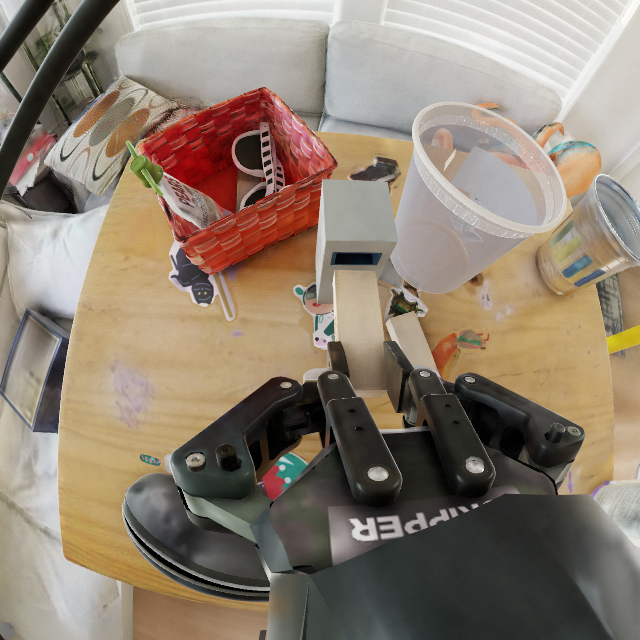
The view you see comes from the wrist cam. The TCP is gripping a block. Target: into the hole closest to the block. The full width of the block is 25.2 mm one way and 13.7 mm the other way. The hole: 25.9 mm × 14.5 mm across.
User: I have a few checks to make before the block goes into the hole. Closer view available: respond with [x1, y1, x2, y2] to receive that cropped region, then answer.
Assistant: [200, 180, 460, 440]
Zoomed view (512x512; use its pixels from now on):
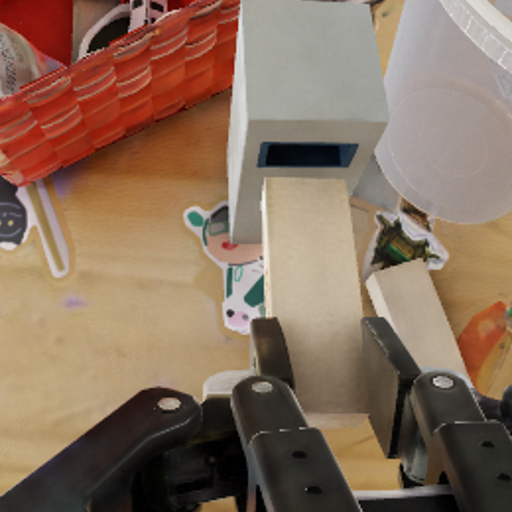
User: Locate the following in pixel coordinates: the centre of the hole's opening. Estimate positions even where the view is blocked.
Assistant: (306, 155)
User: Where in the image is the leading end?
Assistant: (302, 190)
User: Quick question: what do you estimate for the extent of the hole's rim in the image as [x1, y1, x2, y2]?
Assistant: [264, 144, 350, 166]
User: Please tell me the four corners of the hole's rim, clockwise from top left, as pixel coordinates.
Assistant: (269, 144), (350, 145), (341, 166), (264, 165)
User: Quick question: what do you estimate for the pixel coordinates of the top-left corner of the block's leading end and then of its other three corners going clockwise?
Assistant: (264, 176), (345, 178), (338, 204), (261, 202)
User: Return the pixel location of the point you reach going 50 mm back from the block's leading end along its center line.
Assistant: (314, 337)
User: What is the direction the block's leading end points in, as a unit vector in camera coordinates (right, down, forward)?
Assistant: [-0.01, -0.87, 0.50]
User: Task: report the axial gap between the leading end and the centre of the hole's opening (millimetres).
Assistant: 12.3 mm
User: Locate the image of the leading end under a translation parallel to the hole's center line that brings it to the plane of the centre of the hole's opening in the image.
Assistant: (299, 156)
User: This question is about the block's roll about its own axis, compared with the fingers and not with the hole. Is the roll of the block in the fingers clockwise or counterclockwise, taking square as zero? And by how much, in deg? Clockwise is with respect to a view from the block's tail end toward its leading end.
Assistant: 0°
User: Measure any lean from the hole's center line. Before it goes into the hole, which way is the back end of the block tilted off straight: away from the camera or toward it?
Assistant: The back end is tilted 13° toward the camera.
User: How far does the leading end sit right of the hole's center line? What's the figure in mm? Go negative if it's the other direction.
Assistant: -2.3
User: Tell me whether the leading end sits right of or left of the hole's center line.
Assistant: Left
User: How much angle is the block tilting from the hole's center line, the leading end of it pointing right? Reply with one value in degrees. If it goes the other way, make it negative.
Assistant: 0
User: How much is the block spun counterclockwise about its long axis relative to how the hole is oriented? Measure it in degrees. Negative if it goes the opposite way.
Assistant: 0
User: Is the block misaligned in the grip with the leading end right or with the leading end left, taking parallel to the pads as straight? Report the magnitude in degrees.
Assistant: 0°
